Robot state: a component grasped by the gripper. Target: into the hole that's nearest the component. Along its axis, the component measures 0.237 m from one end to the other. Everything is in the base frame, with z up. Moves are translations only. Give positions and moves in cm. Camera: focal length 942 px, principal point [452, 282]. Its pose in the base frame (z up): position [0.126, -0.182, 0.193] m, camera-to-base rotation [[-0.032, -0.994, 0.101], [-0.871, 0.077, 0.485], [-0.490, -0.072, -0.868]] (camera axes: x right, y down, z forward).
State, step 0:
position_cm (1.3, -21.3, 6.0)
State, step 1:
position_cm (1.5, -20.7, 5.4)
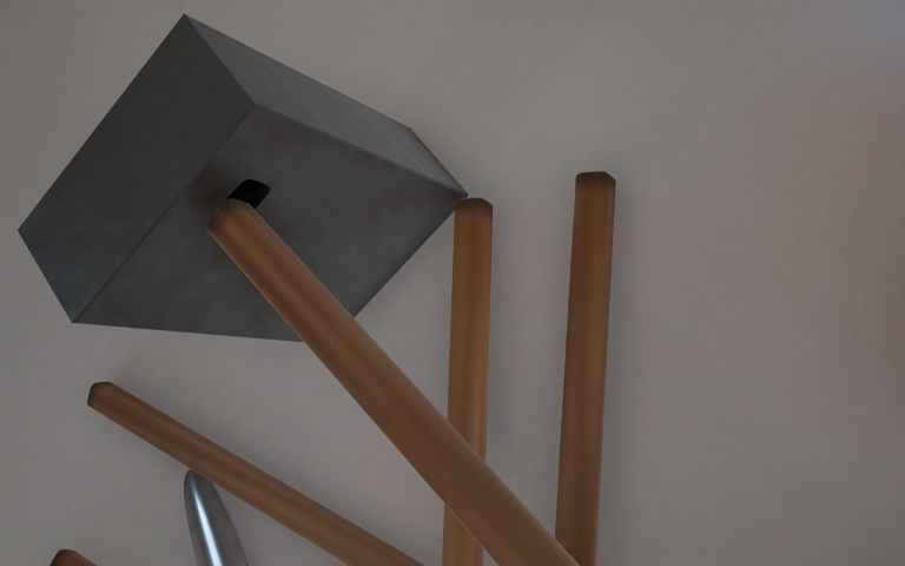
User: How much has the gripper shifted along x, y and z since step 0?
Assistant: (0.2, 0.6, -0.6)
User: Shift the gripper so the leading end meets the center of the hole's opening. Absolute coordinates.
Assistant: (1.8, -20.8, 5.0)
